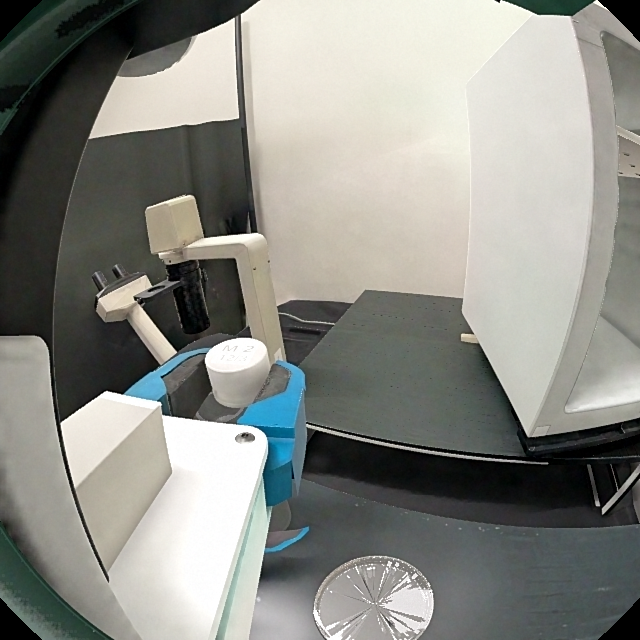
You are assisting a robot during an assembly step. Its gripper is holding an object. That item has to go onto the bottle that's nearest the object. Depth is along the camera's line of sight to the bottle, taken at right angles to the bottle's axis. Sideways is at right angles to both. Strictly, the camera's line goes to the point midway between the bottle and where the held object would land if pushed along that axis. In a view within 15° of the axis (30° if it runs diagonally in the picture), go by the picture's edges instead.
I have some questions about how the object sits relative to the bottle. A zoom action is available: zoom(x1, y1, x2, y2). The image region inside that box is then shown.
zoom(190, 320, 370, 500)
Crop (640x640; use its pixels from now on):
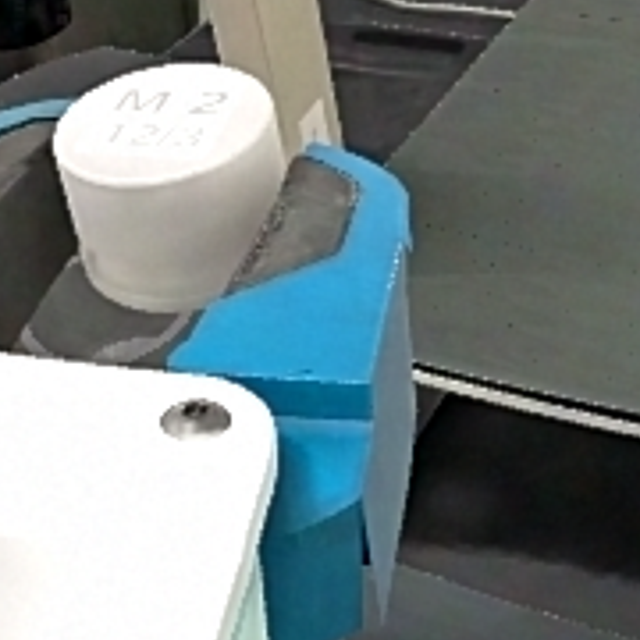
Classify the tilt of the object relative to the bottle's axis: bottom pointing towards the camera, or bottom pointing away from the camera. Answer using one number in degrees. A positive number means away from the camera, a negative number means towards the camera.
+1
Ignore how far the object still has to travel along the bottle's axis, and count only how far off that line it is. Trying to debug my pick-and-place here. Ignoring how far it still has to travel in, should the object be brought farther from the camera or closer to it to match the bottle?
Closer
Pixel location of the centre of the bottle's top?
[106, 302]
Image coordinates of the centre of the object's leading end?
[190, 238]
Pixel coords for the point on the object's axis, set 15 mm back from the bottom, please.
[174, 173]
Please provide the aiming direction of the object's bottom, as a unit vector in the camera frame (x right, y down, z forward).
[0.05, 0.90, 0.43]
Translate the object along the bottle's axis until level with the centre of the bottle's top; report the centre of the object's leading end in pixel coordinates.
[195, 257]
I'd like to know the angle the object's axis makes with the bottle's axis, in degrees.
1
